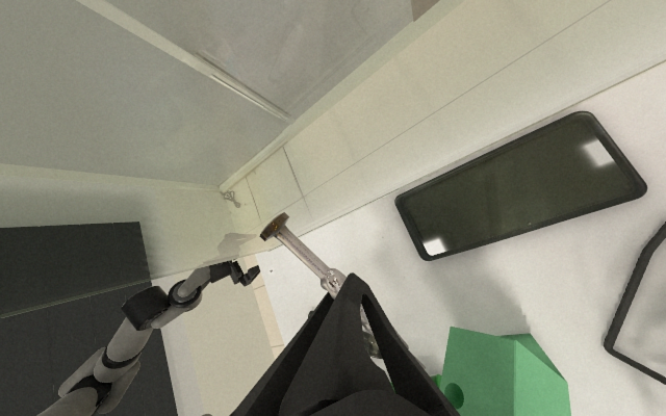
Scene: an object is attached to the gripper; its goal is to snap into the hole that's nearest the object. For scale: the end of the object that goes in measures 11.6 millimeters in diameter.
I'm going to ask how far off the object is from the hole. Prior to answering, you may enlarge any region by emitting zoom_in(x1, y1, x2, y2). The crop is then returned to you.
zoom_in(390, 306, 500, 416)
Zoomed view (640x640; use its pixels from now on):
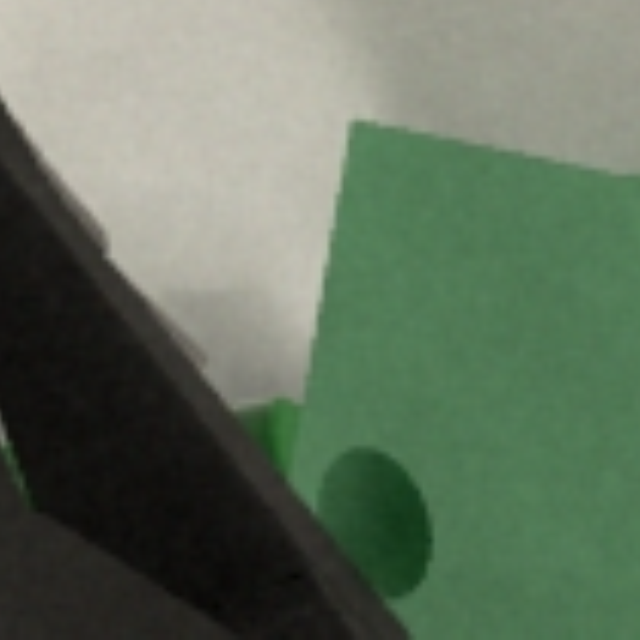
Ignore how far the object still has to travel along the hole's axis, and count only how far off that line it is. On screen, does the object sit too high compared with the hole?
Yes
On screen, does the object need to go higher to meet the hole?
No
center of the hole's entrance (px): (372, 521)
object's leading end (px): (199, 360)
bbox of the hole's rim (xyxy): [318, 447, 432, 600]
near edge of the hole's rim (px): (429, 562)
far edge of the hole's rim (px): (320, 483)
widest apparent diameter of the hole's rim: 157 px
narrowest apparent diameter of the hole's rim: 108 px
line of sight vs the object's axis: 44°
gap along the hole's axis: 29 mm
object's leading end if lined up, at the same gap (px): (184, 389)
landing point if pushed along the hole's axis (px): (386, 492)
